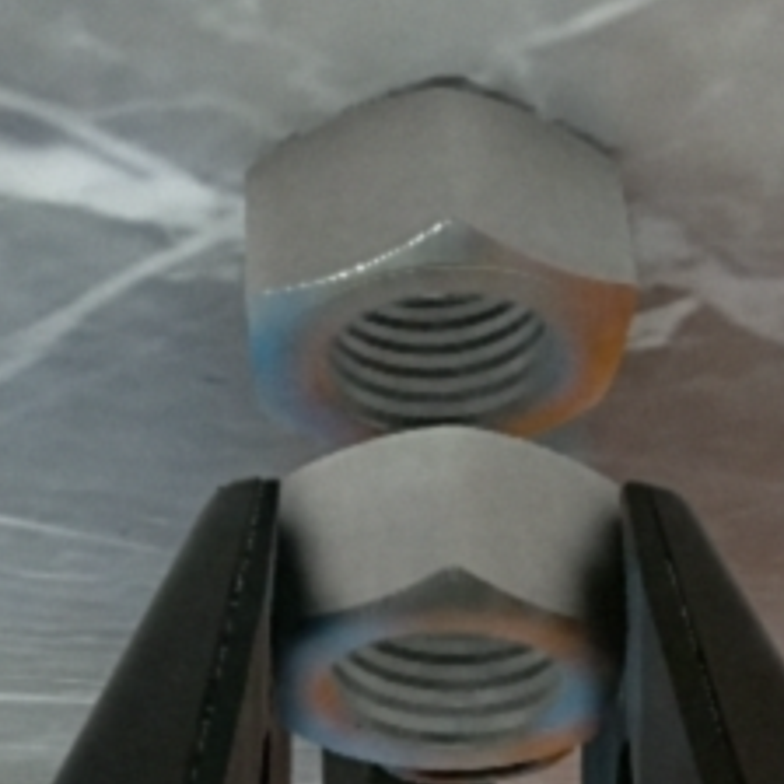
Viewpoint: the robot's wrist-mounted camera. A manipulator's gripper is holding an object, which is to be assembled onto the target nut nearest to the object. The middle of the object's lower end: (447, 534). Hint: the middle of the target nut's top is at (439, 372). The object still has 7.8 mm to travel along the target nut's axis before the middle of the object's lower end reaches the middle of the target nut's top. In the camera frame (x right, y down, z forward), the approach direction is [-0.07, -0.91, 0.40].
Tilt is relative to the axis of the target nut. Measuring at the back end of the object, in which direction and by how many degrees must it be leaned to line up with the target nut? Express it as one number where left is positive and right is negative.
-4°
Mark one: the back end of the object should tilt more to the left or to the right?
right
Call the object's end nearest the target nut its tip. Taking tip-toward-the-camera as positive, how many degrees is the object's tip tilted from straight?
-9 degrees
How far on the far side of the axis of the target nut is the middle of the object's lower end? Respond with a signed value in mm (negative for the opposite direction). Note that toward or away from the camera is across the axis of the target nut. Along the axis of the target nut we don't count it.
8
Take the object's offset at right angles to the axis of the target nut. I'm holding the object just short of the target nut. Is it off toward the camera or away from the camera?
It's off away from the camera.
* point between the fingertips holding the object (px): (447, 547)
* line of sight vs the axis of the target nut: 58 degrees
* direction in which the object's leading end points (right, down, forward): [0.01, -0.84, 0.54]
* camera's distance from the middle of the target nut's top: 8.2 cm
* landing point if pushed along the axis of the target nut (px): (438, 433)
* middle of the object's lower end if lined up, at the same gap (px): (449, 480)
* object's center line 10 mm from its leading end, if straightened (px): (459, 676)
